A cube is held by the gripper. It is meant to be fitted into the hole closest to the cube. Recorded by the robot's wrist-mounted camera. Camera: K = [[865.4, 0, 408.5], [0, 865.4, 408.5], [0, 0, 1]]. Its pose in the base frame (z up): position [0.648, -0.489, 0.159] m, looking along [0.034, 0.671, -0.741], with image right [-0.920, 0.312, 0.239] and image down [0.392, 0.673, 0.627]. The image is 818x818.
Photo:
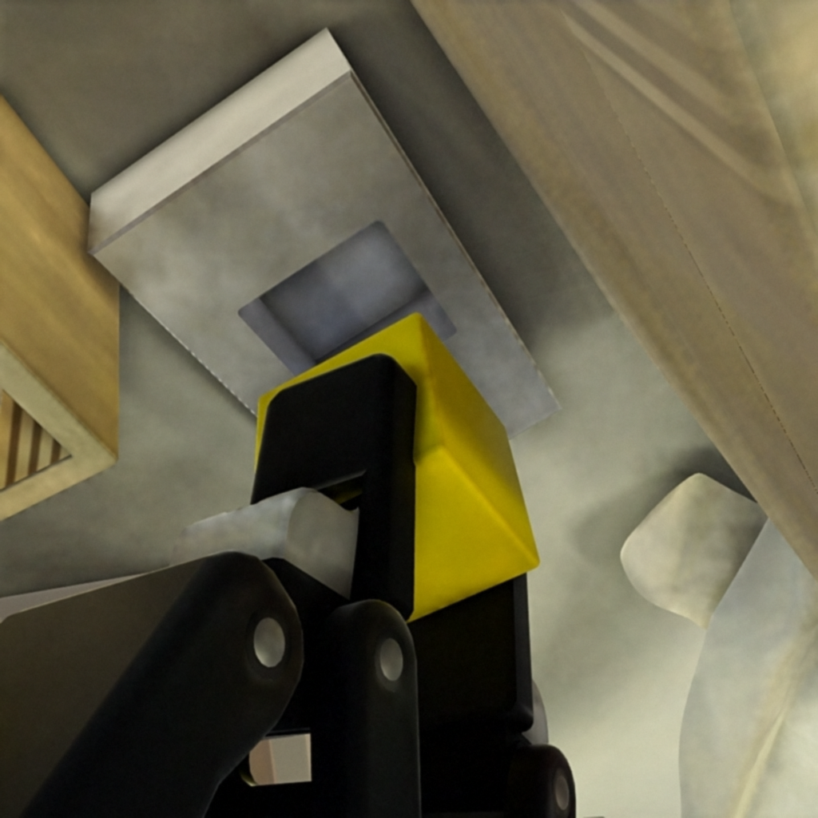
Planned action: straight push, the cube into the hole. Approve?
No. Tilt the cube's rear end 8.6 degrees right, pivoting on its leading end. Move the cube 2.0 mm away from the camera. Then slide it straight in.

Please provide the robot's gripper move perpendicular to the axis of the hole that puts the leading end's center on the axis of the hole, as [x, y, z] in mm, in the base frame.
[0.6, 2.0, 0.0]

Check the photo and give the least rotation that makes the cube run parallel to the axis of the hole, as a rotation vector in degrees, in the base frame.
[-1, -9, 0]

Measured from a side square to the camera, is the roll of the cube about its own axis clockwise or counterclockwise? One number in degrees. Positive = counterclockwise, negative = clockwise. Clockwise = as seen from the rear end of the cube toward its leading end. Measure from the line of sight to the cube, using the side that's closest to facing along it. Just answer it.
27.1

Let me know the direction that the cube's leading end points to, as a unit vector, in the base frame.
[-0.15, 0.02, -0.99]

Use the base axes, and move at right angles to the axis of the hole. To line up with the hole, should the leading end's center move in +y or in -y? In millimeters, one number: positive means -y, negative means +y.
-2.0
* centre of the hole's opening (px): (352, 322)
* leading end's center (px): (385, 411)
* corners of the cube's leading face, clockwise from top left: (255, 395), (418, 307), (506, 426), (358, 498)
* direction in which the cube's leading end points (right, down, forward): [-0.09, -0.66, 0.74]
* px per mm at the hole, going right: 5.2
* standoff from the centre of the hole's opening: 29.8 mm
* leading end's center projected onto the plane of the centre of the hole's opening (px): (351, 313)
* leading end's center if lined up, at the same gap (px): (386, 421)
